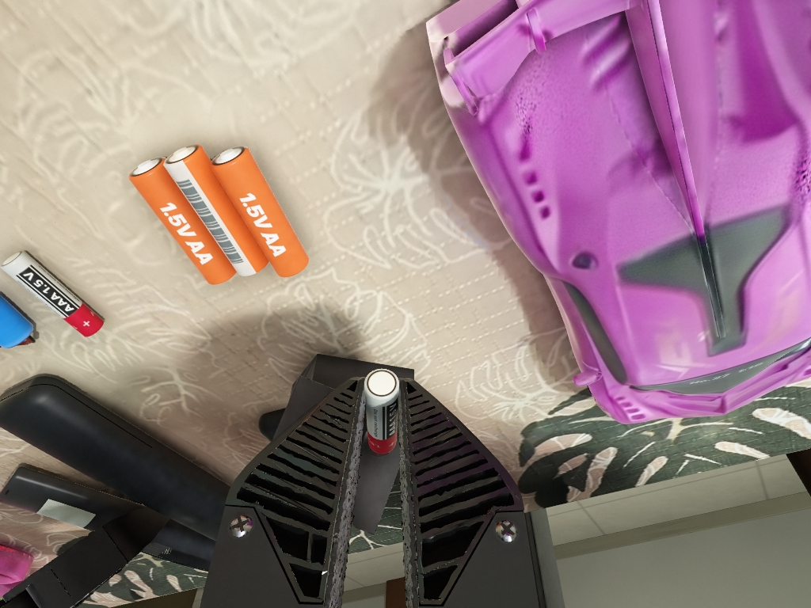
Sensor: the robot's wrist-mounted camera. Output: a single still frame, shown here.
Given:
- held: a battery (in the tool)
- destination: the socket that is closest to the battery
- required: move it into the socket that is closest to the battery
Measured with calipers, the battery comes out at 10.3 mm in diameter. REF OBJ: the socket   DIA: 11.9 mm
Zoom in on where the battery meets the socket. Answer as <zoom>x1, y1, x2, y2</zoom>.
<zoom>320, 370, 460, 510</zoom>
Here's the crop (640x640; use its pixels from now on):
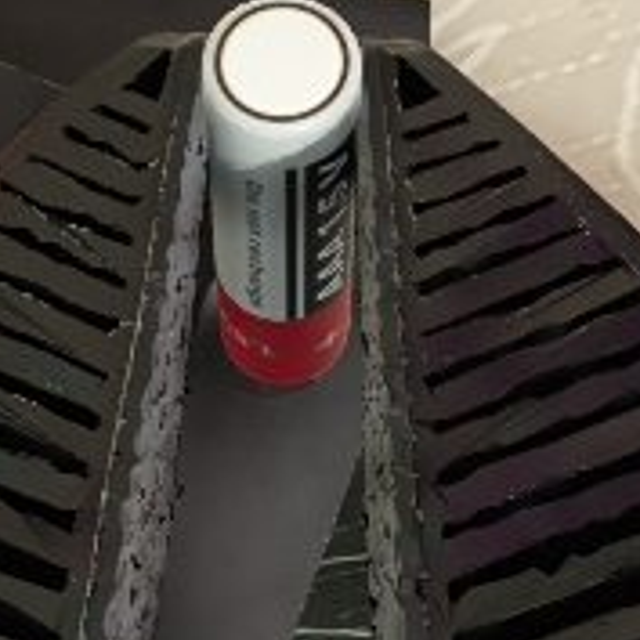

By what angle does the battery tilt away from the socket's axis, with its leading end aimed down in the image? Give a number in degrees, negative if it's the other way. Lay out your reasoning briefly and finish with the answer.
Leading end at (284, 329)
30 mm back along its center line: (282, 160)
If it were straight, that would be at (270, 350)
The difference has a component of 189.1 px up in the image
At about 15.08 px/mm, that's 189.1 / 15.08 = 12.5 mm
Its rear end leans asin(12.5 / 30) = 25° that way, so its leading end points down in the image
Answer: 25

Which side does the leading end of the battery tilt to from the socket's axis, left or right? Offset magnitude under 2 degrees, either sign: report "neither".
neither

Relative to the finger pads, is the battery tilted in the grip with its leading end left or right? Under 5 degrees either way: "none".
none

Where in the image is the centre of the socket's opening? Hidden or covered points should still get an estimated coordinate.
(269, 324)

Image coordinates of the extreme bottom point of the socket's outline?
(268, 396)

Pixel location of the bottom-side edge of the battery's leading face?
(283, 390)

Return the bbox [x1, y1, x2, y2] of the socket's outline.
[199, 253, 338, 396]

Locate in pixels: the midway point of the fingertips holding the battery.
(285, 66)

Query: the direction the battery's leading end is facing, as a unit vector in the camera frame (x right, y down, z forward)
[-0.03, 0.61, 0.79]

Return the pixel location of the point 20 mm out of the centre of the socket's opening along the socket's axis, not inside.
(259, 336)

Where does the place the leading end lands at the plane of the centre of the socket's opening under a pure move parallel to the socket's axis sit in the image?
(290, 320)

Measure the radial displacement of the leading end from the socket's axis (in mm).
1.8 mm
